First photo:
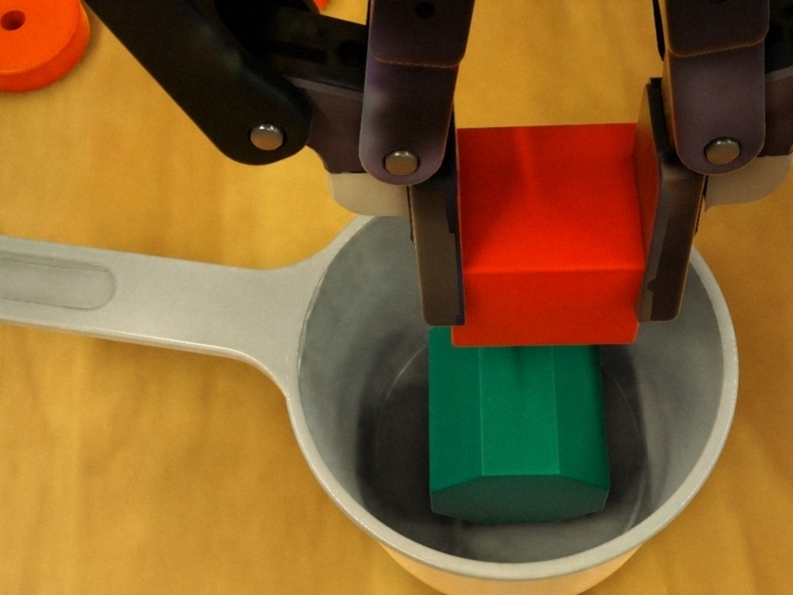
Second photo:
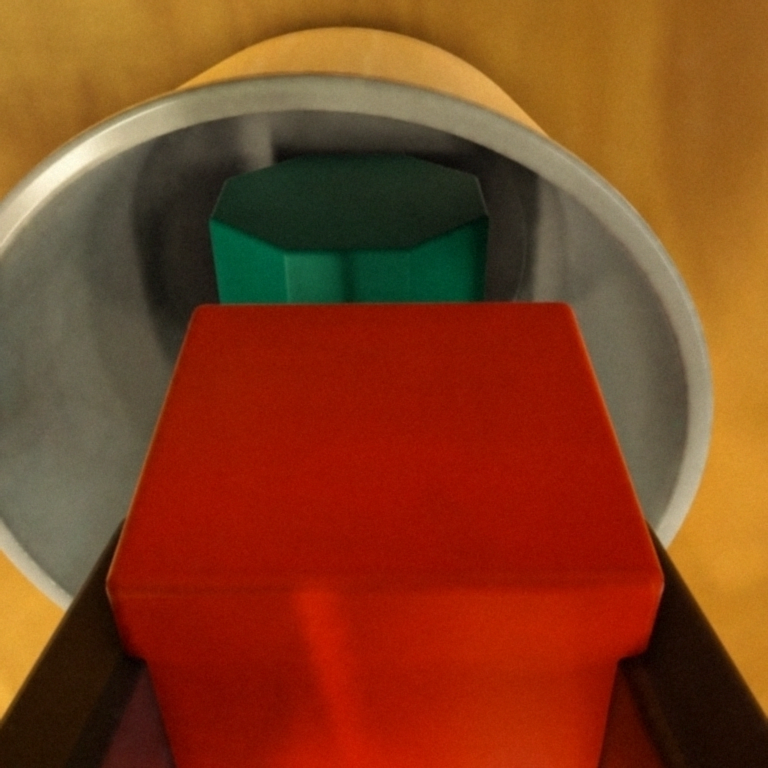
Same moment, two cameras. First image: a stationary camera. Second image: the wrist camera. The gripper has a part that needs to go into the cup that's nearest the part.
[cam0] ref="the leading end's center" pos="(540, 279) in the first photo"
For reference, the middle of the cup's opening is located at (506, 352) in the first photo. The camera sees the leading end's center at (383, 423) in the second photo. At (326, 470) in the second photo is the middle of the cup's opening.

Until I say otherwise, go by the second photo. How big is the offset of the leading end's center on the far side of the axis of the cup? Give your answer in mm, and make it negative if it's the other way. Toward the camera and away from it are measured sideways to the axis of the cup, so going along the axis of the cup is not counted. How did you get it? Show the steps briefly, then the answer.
The second photo: leading end at (383, 423), cup at (326, 470)
The first photo: leading end at (540, 279), cup at (506, 352)
Let g be the gap along the axis, d the offset away from the second photo's camera, and s the offset to the right in the second photo
s ≈ 5.7 mm
In the second photo it looks -5.2 mm out along the axis: 0.64 g + 0.77 d - 0.04 s = -5.2
In the first photo it looks 13.9 mm out along the axis: 0.39 g - 0.92 d - 0.06 s = 13.9
Solving: g = 7.2 mm, d = -12.4 mm
=> -12.4
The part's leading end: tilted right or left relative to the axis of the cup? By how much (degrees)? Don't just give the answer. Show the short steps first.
Leading end at (383, 423)
30 mm back along its center line: (385, 684)
If it were straight, that would be at (378, 682)
The difference has a component of 6.8 px right
At about 14.52 px/mm, that's 6.8 / 14.52 = 0.5 mm
Its back end leans asin(0.5 / 30) = 1° that way, so its leading end points left
=> left, 1°
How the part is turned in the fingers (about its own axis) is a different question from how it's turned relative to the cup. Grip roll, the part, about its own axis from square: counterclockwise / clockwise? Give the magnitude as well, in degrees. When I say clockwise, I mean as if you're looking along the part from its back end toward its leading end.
0°
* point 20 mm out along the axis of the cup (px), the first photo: (506, 308)
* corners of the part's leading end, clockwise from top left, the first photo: (450, 217), (624, 212), (635, 345), (451, 348)
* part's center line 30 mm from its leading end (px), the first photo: (546, 200)
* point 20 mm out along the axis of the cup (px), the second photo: (311, 606)
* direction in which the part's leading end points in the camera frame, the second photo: [0.00, -0.56, 0.83]
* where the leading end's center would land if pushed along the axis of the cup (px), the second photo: (384, 383)
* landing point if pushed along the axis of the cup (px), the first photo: (539, 295)
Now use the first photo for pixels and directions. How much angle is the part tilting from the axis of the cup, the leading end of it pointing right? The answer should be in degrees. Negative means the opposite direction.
-1
